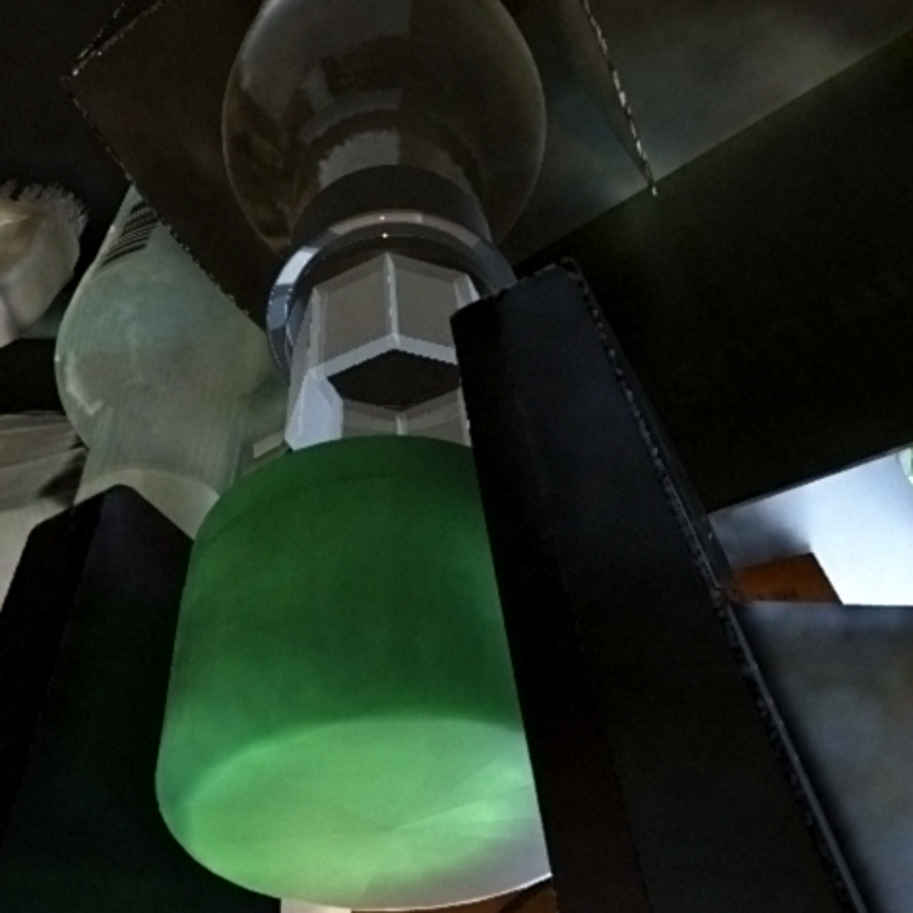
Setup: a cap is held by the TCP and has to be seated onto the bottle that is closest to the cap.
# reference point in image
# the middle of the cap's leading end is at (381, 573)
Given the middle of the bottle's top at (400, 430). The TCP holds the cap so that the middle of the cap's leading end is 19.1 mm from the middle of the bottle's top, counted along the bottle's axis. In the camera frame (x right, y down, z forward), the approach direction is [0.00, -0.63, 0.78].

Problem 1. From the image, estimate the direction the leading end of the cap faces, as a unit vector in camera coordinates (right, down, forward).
[-0.01, -0.63, 0.77]
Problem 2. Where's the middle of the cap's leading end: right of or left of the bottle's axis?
Left
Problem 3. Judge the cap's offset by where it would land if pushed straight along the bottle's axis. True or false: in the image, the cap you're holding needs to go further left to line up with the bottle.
False
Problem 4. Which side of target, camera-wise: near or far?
Near.
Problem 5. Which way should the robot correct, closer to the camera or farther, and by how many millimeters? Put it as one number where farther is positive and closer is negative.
+3.7 mm
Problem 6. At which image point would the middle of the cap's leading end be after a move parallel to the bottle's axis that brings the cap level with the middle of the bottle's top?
(374, 399)
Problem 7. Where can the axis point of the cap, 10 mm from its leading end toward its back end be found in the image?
(388, 706)
